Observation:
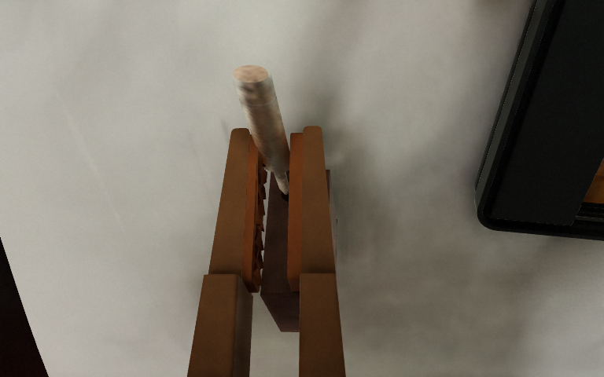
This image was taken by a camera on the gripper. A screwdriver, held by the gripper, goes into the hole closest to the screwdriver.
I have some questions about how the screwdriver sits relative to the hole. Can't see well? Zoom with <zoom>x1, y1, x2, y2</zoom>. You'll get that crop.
<zoom>210, 120, 340, 250</zoom>
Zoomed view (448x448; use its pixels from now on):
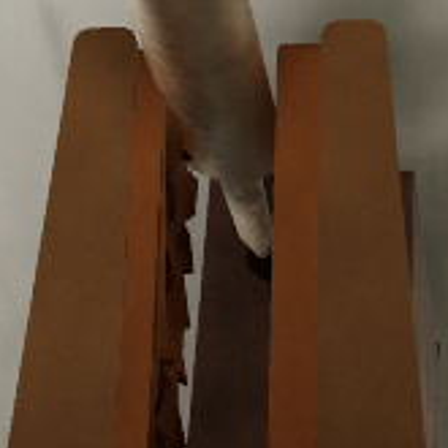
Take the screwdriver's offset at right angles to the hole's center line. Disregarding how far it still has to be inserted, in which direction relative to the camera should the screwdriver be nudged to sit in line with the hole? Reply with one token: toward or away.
away
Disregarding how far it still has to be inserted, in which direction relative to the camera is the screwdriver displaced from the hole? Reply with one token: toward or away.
toward
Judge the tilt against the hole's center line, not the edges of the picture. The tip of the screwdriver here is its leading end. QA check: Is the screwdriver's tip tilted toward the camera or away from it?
The tip is tilted 6° away from the camera.
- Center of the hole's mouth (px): [288, 259]
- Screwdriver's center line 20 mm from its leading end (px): [230, 146]
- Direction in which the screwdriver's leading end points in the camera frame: [0.09, 0.39, 0.92]
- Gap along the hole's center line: 8.4 mm
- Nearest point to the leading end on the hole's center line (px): [276, 211]
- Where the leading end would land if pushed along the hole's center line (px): [275, 300]
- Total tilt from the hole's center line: 6°
